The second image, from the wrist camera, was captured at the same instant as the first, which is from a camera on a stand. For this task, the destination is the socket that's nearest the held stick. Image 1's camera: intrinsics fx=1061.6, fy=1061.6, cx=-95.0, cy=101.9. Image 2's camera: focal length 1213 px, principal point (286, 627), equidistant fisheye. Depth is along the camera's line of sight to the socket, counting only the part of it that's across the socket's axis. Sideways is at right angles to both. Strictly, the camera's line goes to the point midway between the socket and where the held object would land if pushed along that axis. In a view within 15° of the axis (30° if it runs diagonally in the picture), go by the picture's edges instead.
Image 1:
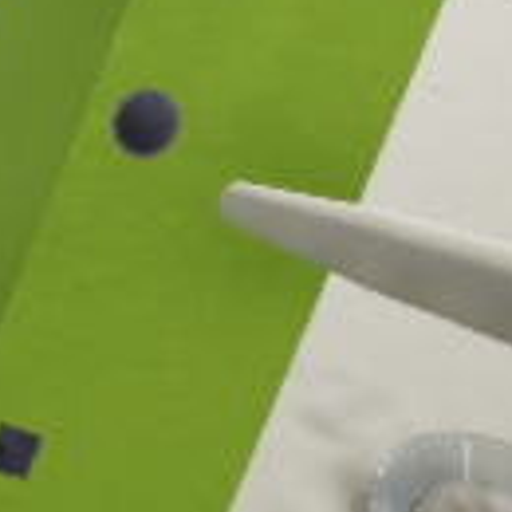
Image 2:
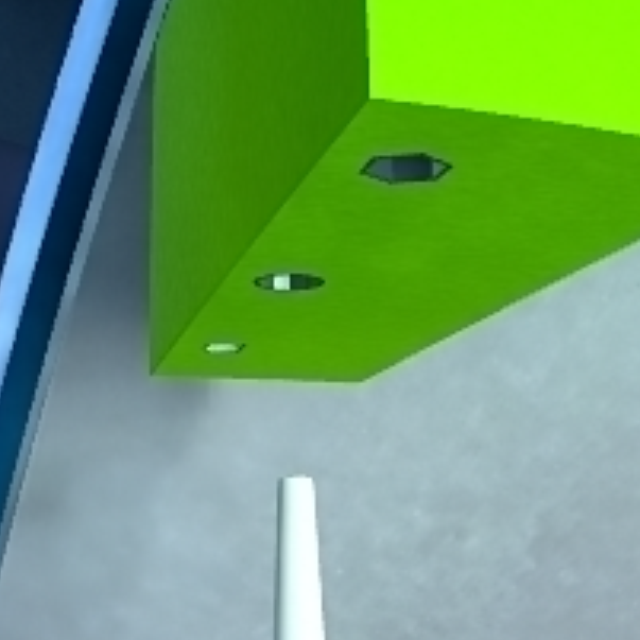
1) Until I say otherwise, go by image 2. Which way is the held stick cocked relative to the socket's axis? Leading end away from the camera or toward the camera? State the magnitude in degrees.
4° away
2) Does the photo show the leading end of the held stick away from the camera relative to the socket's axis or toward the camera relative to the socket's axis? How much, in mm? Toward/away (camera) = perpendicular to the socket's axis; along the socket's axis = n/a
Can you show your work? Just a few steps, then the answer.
Image 2: leading end at (295, 475), socket at (289, 282)
Image 1: leading end at (235, 203), socket at (145, 123)
Let g be the gap along the axis, d the offset away from image 2's camera, and s the offset to the right in image 2
s ≈ 0.5 mm
In image 2 it looks 17.9 mm out along the axis: 0.97 g + 0.24 d = 17.9
In image 1 it looks 3.1 mm across the axis (down is positive): 0.97 d - 0.24 s = 3.1
Solving: g = 17.6 mm, d = 3.3 mm
Answer: 3.3 mm away
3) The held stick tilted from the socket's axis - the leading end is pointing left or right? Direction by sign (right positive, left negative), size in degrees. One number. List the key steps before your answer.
Leading end at (295, 475)
10 mm back along its center line: (297, 582)
If it were straight, that would be at (295, 583)
The difference has a component of 1.7 px right
At about 10.83 px/mm, that's 1.7 / 10.83 = 0.2 mm
Its rear end leans asin(0.2 / 10) = 1° that way, so its leading end points left
Answer: -1
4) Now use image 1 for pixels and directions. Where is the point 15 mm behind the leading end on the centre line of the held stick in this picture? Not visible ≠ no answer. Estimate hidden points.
(356, 243)
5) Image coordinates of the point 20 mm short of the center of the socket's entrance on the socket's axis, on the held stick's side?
(252, 166)
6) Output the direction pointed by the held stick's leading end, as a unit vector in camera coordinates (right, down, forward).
[-0.19, -0.07, 0.98]
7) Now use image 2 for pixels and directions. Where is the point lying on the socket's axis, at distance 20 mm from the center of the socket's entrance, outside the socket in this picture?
(289, 499)
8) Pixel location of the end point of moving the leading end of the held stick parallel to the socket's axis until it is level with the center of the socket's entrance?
(294, 290)
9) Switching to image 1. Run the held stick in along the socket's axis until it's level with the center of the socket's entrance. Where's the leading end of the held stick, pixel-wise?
(145, 159)
